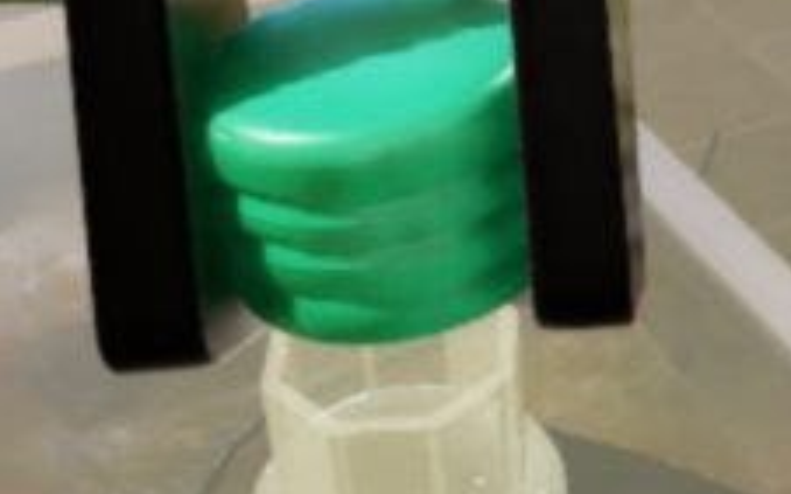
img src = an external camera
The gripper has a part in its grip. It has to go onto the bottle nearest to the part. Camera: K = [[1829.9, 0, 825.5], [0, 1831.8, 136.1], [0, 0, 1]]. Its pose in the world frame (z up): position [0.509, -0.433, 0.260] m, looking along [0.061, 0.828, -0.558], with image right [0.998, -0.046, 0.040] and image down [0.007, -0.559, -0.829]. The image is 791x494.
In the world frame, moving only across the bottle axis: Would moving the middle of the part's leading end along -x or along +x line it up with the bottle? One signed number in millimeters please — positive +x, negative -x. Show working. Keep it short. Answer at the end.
Move right ≈ -1.7 mm, along [0.98, 0.21, 0.00]
Move to the far side ≈ -3.3 mm, along [-0.21, 0.98, 0.00]
x: -1.7 × 0.98 + -3.3 × -0.21 = -1.0 mm
Final answer: -1.0
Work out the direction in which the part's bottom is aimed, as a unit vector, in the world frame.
[0.10, -0.05, -0.99]
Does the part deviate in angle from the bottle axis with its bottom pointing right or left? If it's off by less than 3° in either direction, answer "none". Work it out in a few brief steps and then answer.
Bottom at [404, 249]
10 mm back along its center line: [380, 139]
If it were straight, that would be at [392, 142]
The difference has a component of 11.6 px left
At about 13.81 px/mm, that's 11.6 / 13.81 = 0.8 mm
Its tail end leans asin(0.8 / 10) = 5° that way, so its bottom points right
Final answer: right
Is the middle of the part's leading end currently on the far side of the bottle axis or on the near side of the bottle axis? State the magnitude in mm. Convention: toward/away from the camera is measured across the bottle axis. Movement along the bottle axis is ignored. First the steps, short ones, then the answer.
Bottom at [404, 249], bottle at [392, 347]
Gap along the axis ≈ 6.8 mm
Pushed straight on, it lands at [412, 317]
Its miss has a component of 27.0 px to the far side
Scale that way ≈ 8.12 px/mm
Offset = 27.0 / 8.12 = 3.3 mm
Final answer: far side, 3.3 mm
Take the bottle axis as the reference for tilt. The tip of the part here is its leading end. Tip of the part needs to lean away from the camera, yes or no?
Yes
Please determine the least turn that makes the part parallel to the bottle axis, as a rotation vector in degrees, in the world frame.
[3, 6, 0]
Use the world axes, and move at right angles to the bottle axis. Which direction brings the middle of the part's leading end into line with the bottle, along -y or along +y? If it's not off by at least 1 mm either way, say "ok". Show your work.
Move right ≈ -1.7 mm, along [0.98, 0.21, 0.00]
Move to the far side ≈ -3.3 mm, along [-0.21, 0.98, 0.00]
y: -1.7 × 0.21 + -3.3 × 0.98 = -3.6 mm
Final answer: -y
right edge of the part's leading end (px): [569, 217]
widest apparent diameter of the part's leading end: 341 px
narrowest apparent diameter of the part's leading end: 181 px
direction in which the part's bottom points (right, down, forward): [0.06, 0.85, 0.52]
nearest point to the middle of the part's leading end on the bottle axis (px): [384, 278]
